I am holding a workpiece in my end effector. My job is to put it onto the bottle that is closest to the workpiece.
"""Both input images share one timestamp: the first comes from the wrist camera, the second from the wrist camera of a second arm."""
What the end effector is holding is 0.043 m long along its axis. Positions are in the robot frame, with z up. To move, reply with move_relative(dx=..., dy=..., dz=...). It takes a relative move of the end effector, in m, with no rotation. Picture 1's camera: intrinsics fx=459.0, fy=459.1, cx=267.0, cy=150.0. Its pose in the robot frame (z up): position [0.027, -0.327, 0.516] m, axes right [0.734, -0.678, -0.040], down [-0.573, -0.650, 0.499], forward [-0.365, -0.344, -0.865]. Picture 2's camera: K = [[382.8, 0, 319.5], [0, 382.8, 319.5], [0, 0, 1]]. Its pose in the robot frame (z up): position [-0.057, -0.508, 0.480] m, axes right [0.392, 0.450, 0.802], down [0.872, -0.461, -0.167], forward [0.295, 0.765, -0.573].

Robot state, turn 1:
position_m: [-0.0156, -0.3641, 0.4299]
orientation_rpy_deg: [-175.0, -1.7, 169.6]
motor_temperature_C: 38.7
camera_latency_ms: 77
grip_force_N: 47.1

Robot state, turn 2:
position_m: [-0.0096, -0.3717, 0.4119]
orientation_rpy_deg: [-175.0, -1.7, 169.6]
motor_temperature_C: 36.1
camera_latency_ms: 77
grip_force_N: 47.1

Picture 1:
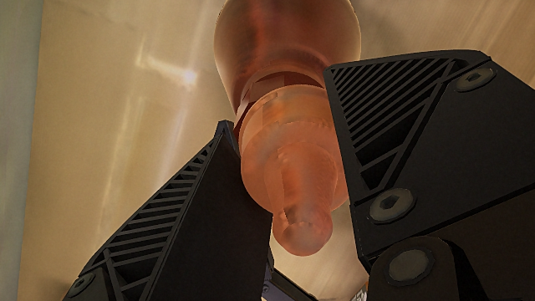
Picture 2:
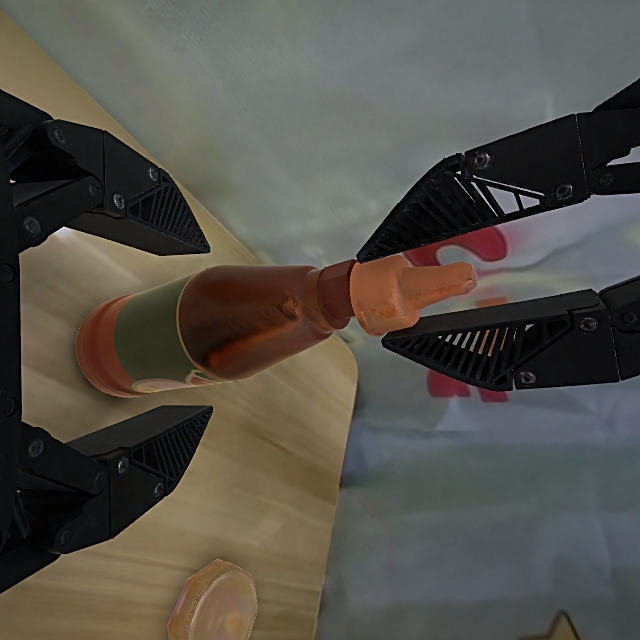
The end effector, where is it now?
[-0.0096, -0.3717, 0.4119]

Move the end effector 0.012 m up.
move_relative(dx=0.0000, dy=0.0000, dz=0.0120)

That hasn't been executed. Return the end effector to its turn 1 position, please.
move_relative(dx=-0.0060, dy=0.0076, dz=0.0180)
